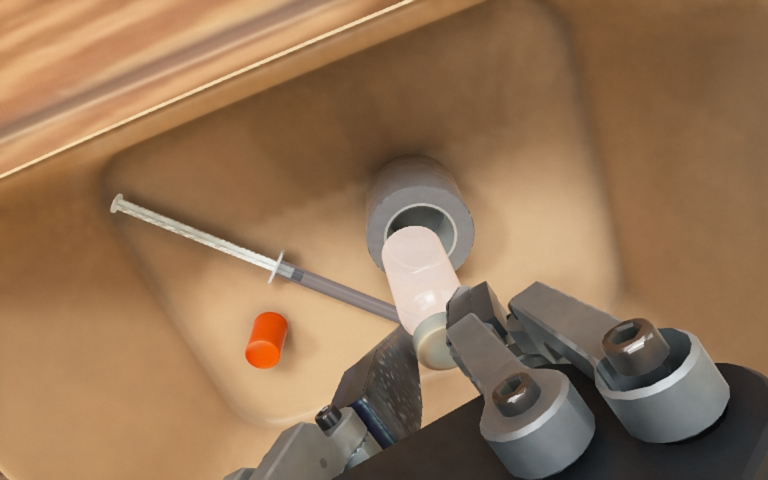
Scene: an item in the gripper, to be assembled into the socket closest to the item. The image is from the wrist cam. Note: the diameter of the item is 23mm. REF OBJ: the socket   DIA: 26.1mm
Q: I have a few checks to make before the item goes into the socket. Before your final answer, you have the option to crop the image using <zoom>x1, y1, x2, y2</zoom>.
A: <zoom>320, 170, 560, 410</zoom>
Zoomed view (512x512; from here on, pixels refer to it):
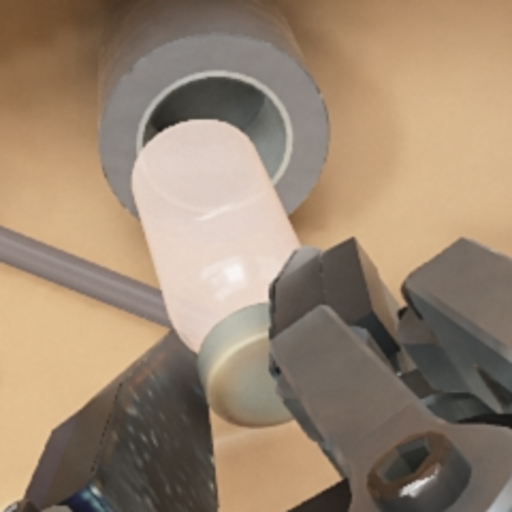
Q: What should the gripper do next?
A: Swing the item's back end 6.5 degrees left and 11.4 degrees closer to the camera, pivoting on its leading end. Shift the item 4.6 mm right and 2.2 mm closer to the camera. Then guide it straight in.
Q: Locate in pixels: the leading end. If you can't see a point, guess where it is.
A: (193, 169)
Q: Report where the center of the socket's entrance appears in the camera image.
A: (214, 144)
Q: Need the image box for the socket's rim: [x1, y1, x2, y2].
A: [142, 77, 286, 207]
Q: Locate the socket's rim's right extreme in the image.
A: (286, 130)
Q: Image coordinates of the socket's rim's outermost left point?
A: (143, 157)
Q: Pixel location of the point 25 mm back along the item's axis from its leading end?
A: (227, 260)
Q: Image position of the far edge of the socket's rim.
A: (226, 206)
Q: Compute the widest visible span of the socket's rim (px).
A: 145
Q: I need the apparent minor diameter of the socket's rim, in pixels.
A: 130
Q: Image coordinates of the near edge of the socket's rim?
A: (202, 77)
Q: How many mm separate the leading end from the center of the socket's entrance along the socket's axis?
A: 4.0 mm
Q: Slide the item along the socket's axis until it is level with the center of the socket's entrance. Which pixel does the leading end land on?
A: (191, 159)
